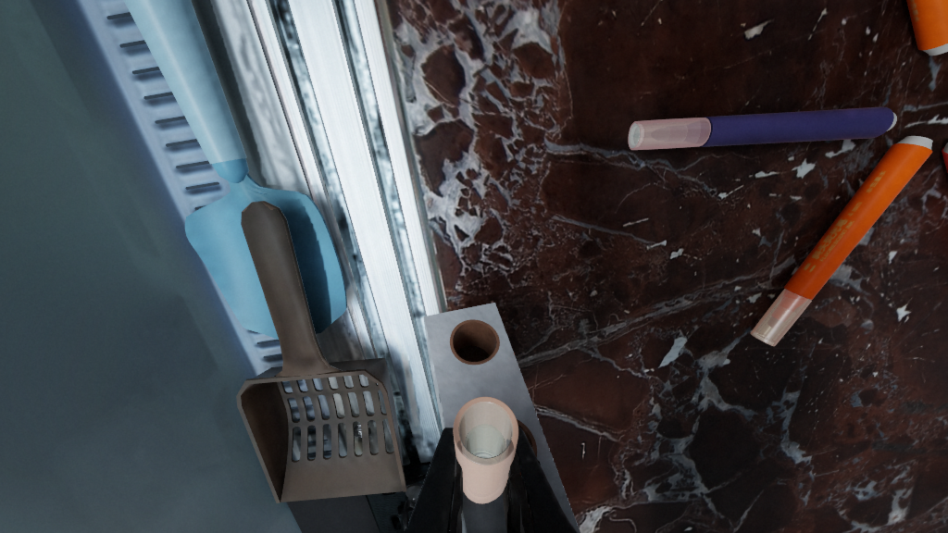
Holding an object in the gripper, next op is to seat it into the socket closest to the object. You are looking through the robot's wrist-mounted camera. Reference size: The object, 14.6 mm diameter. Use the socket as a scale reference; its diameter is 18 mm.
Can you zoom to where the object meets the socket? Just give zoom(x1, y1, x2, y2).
zoom(390, 363, 560, 533)
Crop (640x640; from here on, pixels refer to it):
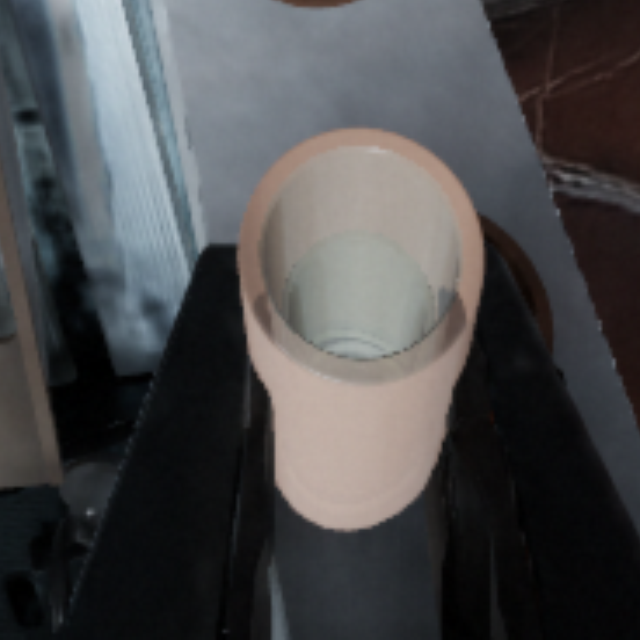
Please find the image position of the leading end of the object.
[352, 421]
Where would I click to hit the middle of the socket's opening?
[436, 320]
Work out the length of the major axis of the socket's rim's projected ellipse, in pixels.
228
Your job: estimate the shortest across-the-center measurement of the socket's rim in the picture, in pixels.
199
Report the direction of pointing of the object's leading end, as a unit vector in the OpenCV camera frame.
[0.01, 0.72, 0.69]
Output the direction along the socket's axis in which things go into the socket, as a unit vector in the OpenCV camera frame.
[-0.05, 0.65, 0.76]
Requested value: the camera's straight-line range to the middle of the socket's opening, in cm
12.6 cm
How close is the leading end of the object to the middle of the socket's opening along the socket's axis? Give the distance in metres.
Unclear from nearly end-on: probably 0.0060 to 0.0200 m. A look from the side would help.
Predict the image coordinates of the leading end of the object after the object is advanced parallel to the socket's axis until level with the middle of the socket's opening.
[344, 441]
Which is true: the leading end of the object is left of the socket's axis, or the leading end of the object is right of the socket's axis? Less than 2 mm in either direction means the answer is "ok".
left
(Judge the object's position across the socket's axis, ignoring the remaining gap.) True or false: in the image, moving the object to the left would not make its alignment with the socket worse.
False
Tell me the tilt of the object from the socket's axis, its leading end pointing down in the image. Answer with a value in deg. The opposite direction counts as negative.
5
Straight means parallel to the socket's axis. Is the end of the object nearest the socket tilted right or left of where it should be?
right
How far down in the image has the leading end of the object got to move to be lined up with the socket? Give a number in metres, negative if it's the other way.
-0.0092
